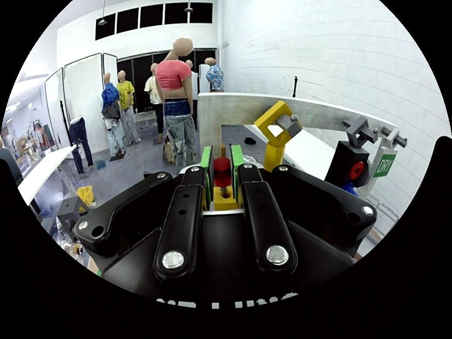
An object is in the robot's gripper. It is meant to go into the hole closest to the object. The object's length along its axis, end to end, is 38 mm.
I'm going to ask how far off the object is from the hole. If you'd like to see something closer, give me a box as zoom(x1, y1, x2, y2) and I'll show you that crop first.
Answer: zoom(170, 130, 270, 230)
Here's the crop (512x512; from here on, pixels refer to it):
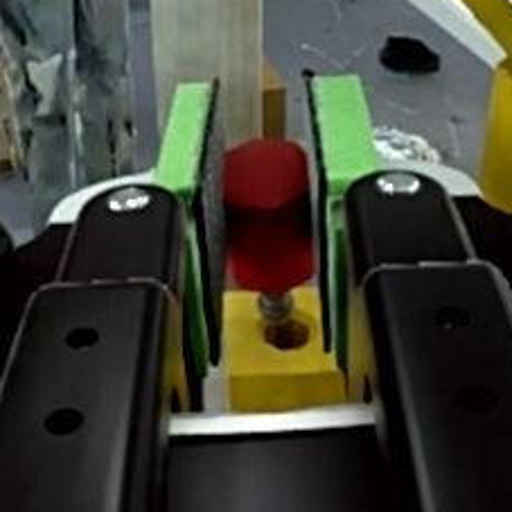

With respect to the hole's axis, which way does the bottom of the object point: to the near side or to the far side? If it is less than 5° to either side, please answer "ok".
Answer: Far side

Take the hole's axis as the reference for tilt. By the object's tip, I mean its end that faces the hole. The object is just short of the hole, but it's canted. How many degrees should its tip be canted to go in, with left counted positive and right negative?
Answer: +3°
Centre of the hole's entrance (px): (287, 328)
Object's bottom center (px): (277, 318)
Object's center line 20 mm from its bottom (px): (270, 248)
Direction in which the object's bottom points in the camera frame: [0.05, 0.71, 0.71]
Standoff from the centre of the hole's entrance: 2.8 mm
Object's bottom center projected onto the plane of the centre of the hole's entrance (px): (277, 329)
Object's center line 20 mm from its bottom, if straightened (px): (278, 232)
